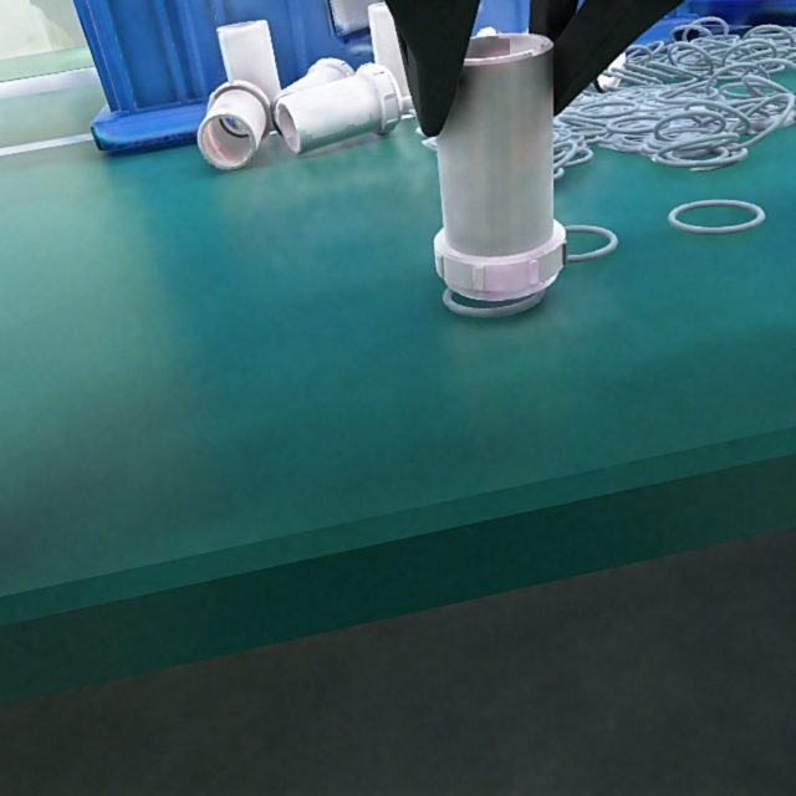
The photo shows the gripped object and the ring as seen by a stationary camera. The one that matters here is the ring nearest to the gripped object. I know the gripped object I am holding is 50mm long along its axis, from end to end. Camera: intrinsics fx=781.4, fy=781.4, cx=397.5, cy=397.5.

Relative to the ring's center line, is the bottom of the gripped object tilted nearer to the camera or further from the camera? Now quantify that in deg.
4 degrees further
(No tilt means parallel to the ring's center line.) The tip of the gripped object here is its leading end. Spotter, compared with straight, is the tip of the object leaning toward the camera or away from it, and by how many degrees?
Away from the camera, 4°
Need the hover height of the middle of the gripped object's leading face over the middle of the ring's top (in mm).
3.2
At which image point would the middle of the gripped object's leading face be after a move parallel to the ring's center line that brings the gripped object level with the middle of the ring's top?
(501, 287)
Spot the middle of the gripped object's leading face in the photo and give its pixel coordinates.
(500, 275)
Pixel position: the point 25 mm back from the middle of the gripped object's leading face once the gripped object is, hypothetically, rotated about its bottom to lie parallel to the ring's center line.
(493, 169)
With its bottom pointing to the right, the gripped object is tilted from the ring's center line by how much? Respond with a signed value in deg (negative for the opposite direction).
-1
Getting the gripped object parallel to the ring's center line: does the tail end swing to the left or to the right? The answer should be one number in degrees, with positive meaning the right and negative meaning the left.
-1
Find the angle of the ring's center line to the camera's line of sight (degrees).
67
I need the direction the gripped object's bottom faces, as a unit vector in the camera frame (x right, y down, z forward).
[0.12, 0.82, 0.57]
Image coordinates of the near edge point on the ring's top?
(494, 310)
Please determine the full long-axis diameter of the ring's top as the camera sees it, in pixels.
103
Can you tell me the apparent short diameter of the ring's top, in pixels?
41
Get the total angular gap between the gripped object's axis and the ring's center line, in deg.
4
